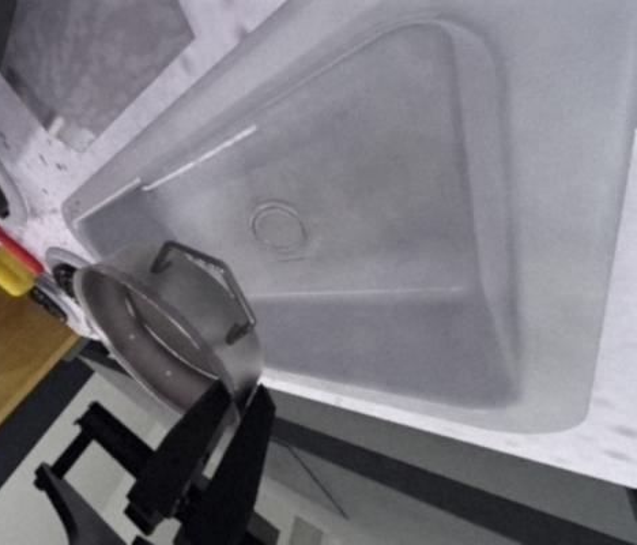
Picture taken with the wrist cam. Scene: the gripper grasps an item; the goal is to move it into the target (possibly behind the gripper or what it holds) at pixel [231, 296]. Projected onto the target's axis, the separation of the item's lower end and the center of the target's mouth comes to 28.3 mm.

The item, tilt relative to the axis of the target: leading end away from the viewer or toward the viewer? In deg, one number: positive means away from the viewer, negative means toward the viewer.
+4
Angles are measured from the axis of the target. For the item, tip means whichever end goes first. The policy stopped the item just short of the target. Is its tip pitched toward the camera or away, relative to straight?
Its tip is pitched away from the camera.
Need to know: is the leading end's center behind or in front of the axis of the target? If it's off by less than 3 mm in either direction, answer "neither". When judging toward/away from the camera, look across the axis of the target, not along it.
neither
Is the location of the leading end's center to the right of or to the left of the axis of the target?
Left
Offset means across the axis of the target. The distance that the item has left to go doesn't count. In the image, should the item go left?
No
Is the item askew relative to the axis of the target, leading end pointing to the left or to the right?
Right
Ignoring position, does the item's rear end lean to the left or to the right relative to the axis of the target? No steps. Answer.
Left
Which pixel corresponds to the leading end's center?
[183, 318]
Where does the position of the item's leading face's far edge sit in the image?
[168, 346]
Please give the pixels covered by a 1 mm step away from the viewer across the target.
0.9
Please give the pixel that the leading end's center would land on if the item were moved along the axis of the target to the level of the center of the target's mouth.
[209, 281]
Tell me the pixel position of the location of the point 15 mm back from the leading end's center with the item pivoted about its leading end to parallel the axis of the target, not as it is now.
[167, 341]
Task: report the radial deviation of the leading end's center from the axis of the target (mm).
16.0
